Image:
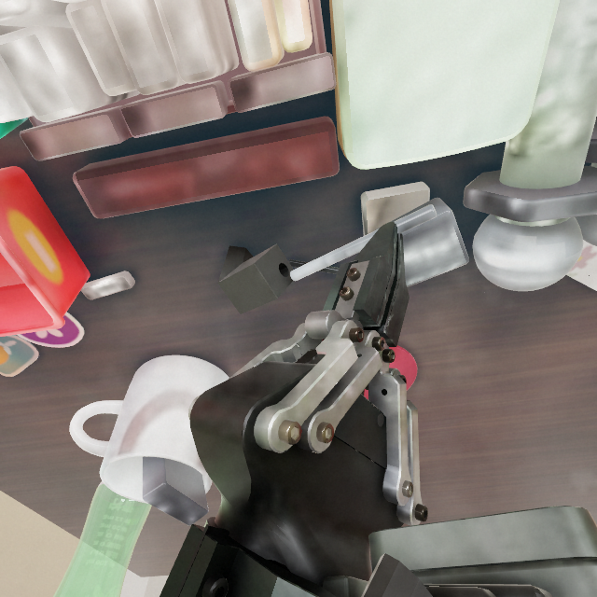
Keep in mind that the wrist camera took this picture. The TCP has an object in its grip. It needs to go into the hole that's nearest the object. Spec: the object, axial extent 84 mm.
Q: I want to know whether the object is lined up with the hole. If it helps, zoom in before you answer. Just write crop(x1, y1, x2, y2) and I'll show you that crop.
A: crop(250, 200, 350, 300)
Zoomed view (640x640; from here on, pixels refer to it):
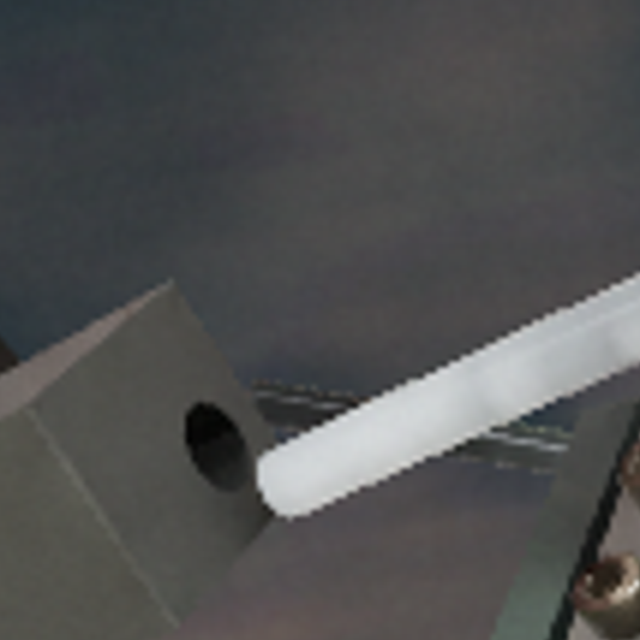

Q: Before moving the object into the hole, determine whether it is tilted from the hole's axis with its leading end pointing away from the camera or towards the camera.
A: towards

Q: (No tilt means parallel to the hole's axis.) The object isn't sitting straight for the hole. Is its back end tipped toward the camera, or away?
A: Away

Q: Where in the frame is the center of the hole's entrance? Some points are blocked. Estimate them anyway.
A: [217, 447]

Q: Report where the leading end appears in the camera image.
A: [275, 486]

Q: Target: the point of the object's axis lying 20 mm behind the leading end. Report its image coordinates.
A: [451, 405]

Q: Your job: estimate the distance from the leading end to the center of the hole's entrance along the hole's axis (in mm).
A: 3.7

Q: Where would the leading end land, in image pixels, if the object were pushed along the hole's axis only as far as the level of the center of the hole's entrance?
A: [245, 500]
